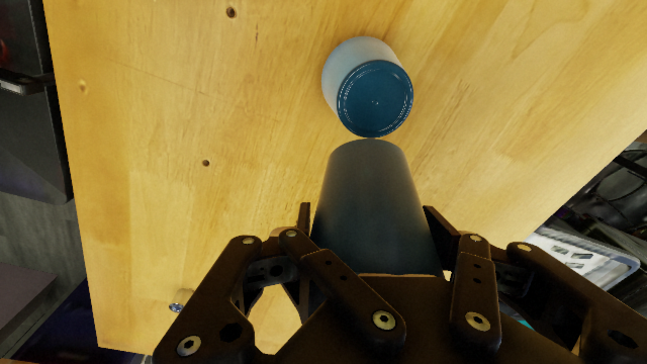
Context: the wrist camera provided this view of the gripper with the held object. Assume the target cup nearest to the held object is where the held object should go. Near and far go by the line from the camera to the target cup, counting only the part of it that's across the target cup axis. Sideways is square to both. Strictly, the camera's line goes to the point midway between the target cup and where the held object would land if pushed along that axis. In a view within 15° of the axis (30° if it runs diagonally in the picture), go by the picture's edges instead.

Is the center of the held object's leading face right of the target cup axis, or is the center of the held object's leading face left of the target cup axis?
left
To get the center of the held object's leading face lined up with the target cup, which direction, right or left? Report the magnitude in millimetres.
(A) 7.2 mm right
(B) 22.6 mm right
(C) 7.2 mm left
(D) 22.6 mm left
B
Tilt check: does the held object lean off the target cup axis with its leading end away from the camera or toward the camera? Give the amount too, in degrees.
24° toward
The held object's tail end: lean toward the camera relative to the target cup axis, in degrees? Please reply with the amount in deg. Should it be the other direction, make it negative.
-24
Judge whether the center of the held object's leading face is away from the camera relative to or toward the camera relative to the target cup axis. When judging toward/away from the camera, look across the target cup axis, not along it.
away
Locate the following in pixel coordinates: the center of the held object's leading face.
(365, 162)
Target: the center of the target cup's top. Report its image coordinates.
(375, 102)
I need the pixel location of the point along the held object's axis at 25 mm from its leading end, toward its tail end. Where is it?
(367, 193)
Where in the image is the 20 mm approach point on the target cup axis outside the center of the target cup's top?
(380, 110)
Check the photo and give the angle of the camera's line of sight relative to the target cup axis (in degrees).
18
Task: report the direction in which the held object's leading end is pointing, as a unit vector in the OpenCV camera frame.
[0.06, -0.86, 0.50]
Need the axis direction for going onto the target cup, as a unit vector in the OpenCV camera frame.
[0.00, -0.53, 0.85]
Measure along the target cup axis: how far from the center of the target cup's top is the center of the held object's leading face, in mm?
21.4 mm
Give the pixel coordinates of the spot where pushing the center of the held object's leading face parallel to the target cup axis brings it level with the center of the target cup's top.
(362, 149)
